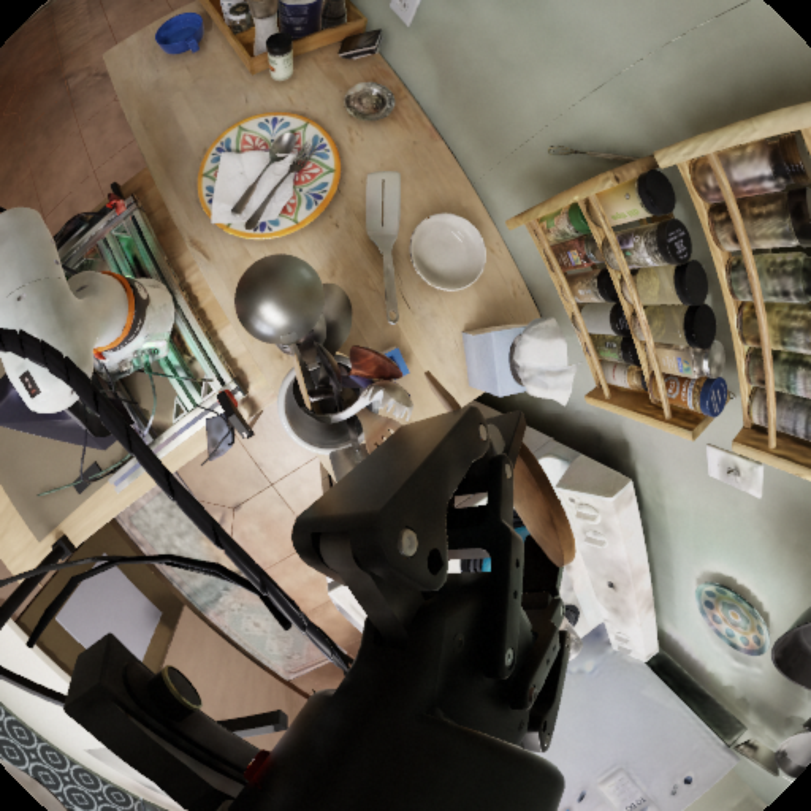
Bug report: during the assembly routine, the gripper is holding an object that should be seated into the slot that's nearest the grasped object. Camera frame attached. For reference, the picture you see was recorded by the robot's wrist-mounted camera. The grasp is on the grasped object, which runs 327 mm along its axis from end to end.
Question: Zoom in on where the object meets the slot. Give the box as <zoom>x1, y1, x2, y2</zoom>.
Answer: <zoom>340, 280, 500, 440</zoom>
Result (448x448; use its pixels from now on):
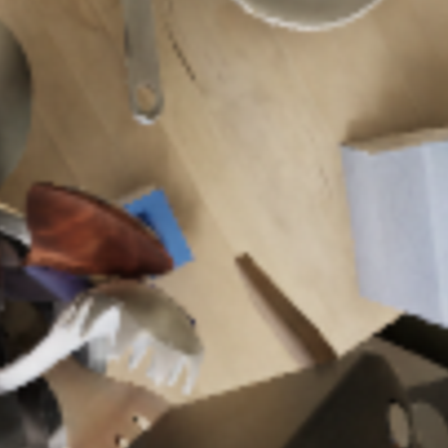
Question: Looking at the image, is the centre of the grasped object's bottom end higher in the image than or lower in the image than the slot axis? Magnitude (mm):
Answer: Can't tell exactly from this view: somewhere between 10.0 mm higher and 2.0 mm lower. A closer look or another angle would help.
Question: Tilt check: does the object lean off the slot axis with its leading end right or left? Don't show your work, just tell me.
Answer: right
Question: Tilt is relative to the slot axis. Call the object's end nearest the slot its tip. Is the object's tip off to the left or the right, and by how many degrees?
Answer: The right, 7°
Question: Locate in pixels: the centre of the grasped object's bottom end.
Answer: [251, 280]
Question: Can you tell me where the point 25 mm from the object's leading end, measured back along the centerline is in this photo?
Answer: [261, 291]
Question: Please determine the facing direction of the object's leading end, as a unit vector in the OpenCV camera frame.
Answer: [-0.10, -0.25, 0.96]
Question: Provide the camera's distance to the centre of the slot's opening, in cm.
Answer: 65.7 cm
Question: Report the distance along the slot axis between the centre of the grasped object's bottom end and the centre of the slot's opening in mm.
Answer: Hard to tell when looking along the axis: probably 199 to 266 mm. A side view would settle it.
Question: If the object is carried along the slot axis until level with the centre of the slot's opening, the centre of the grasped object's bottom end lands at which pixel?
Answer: [149, 231]
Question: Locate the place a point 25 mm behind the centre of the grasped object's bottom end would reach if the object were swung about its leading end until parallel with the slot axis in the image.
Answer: [269, 289]
